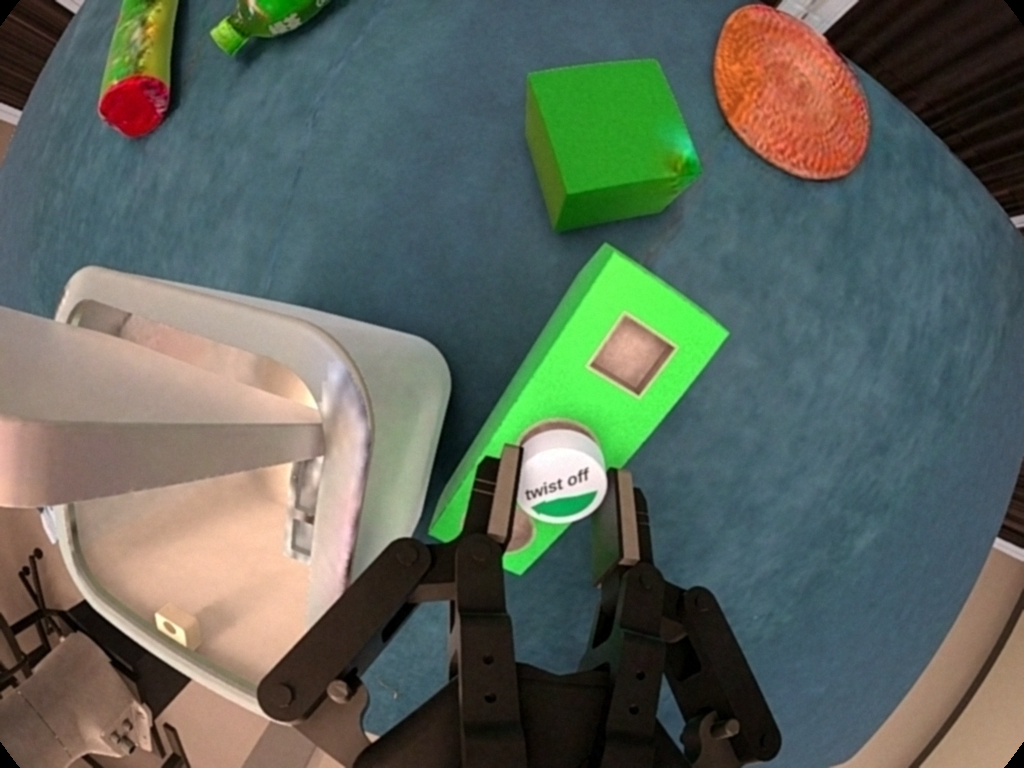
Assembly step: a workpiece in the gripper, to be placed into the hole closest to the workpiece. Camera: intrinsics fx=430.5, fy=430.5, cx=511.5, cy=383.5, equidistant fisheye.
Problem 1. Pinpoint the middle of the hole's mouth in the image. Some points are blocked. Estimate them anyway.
(557, 455)

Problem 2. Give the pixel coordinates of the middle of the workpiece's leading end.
(559, 468)

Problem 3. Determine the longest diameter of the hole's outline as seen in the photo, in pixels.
80

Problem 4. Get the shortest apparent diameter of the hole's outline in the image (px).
65

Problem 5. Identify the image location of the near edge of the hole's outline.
(557, 421)

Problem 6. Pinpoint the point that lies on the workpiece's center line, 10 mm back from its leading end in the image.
(560, 485)

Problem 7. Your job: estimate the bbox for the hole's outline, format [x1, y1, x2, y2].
[517, 421, 597, 486]

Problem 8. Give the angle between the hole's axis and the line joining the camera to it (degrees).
35.2

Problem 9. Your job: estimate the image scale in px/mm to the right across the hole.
2.3

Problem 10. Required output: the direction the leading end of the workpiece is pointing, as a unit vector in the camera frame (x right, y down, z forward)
[0.05, -0.40, 0.92]

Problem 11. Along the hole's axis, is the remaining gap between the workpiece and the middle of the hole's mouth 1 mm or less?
no

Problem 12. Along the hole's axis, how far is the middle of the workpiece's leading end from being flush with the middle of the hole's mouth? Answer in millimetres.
27 mm

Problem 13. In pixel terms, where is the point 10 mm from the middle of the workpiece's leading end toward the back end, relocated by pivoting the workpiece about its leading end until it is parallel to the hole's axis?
(559, 486)

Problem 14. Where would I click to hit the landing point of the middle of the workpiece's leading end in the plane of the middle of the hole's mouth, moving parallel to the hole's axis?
(558, 429)

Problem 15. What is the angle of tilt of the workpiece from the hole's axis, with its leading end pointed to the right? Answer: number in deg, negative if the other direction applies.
-2.5

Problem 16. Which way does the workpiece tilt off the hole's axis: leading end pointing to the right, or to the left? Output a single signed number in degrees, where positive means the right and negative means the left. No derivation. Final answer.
-2.5

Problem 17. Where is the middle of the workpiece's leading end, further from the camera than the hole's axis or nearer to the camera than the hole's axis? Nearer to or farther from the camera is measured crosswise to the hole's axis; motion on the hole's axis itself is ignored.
nearer

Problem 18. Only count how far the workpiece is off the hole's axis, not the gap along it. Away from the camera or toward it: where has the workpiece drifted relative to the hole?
Toward it
